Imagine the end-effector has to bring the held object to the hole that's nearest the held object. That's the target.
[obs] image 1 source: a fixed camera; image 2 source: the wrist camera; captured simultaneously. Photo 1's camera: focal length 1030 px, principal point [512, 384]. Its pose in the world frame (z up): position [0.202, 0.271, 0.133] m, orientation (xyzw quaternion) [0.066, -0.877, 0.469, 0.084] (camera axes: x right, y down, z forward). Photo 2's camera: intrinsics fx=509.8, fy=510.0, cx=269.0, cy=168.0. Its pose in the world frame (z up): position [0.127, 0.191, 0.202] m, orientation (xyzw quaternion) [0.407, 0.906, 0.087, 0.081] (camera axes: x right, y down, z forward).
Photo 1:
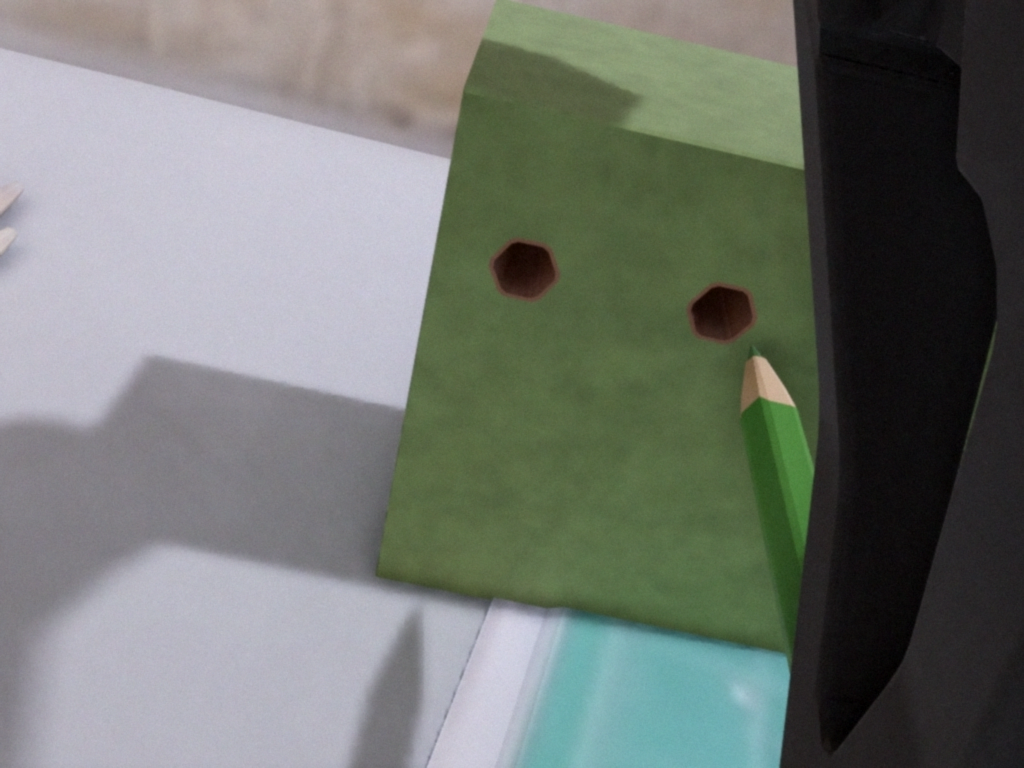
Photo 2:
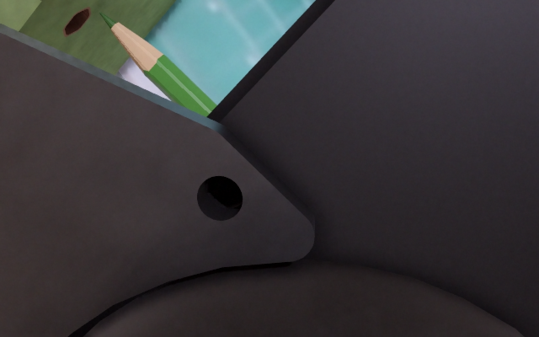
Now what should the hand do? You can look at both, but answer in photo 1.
Move the held object 0.003 m to the left and 0.005 m toward the viewer. Then guide it straight in.
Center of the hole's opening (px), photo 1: [721, 313]
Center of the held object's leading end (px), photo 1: [751, 346]
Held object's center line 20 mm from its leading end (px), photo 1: [770, 423]
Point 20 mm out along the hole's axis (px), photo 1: [736, 389]
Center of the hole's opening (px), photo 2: [77, 22]
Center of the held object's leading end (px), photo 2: [100, 12]
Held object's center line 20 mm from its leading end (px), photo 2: [155, 65]
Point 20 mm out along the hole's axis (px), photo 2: [134, 74]
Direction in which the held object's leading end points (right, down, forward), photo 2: [-0.72, -0.69, -0.08]
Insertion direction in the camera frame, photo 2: [-0.73, -0.68, -0.10]
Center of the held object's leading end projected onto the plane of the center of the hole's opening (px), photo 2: [94, 7]
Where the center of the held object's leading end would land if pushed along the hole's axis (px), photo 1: [750, 339]
